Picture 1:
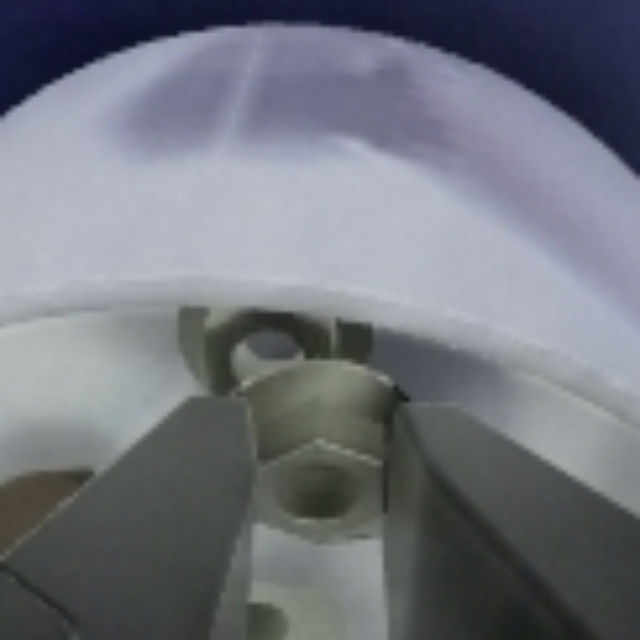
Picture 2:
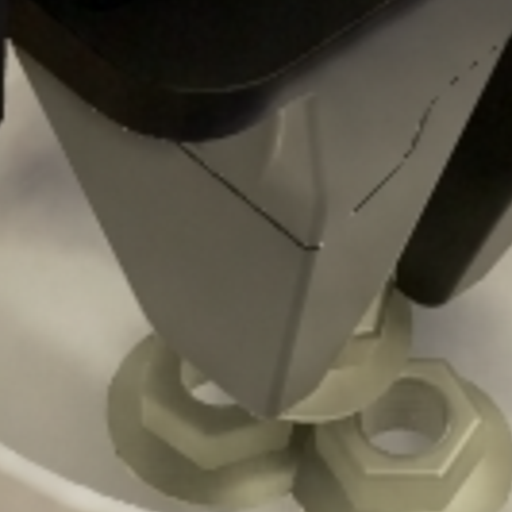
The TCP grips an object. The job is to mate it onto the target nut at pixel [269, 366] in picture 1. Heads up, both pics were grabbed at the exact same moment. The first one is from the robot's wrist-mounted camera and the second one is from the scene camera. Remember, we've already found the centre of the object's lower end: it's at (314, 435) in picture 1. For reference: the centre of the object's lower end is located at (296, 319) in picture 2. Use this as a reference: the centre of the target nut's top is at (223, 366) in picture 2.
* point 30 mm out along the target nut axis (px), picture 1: (222, 639)
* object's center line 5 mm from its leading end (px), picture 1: (318, 489)
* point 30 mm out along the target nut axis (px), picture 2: (229, 81)
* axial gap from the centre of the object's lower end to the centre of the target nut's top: 4.3 mm
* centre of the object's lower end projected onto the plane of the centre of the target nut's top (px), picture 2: (295, 359)
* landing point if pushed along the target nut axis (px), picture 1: (318, 403)

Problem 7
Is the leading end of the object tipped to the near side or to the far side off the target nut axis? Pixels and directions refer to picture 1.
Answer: near side

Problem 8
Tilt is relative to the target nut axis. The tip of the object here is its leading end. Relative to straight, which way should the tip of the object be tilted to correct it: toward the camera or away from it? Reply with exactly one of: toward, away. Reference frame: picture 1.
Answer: away

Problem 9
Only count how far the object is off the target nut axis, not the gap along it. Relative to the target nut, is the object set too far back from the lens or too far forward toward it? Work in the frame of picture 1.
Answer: Too far back from the lens, 2.3 mm.

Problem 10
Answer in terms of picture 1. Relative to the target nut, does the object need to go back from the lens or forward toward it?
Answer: Forward toward the lens, 2.3 mm.

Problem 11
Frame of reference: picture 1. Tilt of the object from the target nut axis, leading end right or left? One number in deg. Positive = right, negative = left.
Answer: -7

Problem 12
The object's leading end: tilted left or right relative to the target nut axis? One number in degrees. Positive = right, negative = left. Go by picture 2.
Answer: -13

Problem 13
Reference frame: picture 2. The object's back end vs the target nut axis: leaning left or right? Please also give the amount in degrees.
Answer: right, 13°
